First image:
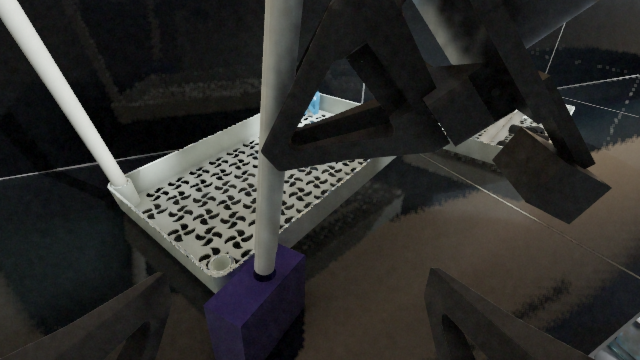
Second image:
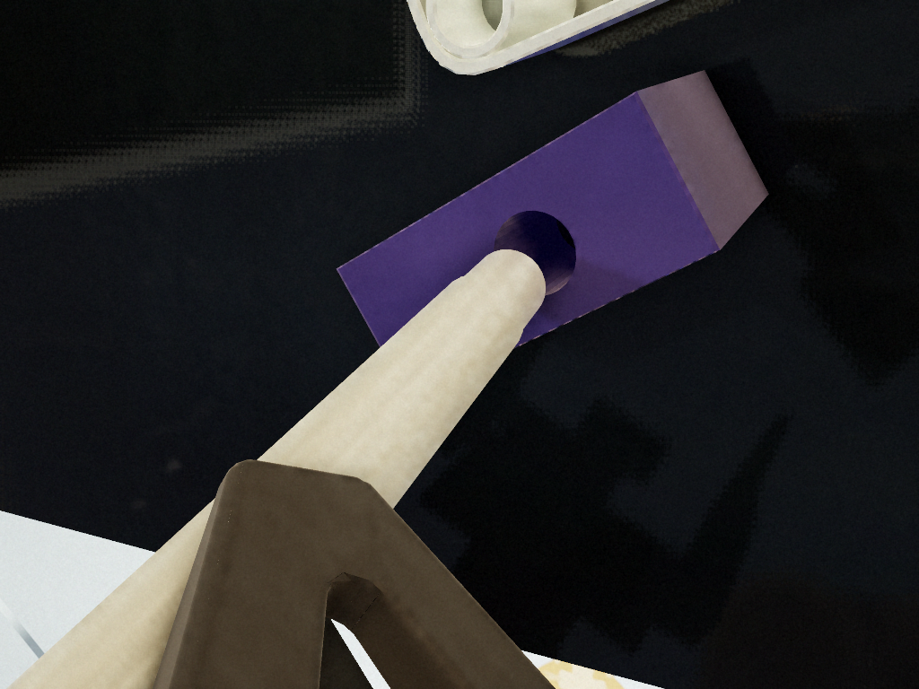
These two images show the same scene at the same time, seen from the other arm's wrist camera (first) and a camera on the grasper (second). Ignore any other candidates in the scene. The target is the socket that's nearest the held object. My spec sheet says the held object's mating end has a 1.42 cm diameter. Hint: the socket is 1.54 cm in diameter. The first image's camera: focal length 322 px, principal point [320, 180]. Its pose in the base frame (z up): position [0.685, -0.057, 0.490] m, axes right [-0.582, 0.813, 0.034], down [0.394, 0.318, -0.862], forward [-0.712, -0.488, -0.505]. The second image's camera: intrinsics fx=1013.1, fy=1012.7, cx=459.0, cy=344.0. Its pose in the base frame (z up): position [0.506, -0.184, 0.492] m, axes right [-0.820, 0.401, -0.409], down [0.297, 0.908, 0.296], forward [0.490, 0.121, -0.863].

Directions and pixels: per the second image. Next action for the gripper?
Tilt the held object's back end 5° to the left and 3° toward the top of the picture, pivoting on its leading end. Move the held object 1.2 mm to the right and 3.6 mm toward the top of the picture. Then guide it straight in.

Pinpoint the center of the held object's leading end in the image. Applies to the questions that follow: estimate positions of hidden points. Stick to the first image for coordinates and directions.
[264, 268]

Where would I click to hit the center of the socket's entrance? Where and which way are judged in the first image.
[264, 273]

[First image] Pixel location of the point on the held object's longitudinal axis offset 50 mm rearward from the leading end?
[268, 205]

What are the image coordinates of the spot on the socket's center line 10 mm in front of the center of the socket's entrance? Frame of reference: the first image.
[263, 262]

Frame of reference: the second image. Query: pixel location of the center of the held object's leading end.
[510, 283]

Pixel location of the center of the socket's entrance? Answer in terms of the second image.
[534, 253]

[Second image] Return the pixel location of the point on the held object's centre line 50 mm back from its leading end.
[402, 402]

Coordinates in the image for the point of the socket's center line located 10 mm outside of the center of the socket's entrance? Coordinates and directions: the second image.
[513, 266]

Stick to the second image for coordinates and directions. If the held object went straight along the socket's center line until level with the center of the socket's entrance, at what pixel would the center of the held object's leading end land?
[527, 272]

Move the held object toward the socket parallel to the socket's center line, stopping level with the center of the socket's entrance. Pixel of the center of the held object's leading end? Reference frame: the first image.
[264, 277]
